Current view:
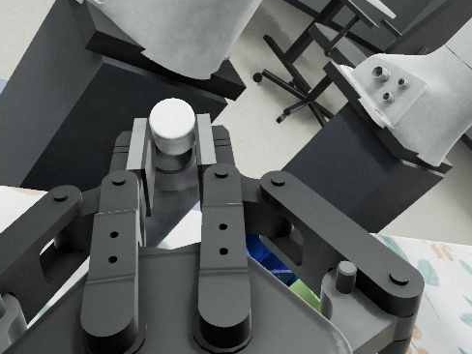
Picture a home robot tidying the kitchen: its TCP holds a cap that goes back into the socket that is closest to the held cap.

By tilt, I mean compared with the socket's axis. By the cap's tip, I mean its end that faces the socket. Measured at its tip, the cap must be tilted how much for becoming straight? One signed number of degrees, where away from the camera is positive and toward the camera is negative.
-11.0°
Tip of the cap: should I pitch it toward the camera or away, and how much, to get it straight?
Toward, 11.0°
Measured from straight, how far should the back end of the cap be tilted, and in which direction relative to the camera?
11.0°, away from the camera
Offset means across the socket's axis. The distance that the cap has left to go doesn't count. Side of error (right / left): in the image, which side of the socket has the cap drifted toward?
Right
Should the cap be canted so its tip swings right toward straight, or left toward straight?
Left
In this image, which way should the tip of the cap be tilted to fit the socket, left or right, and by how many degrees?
Left, 5.0 degrees
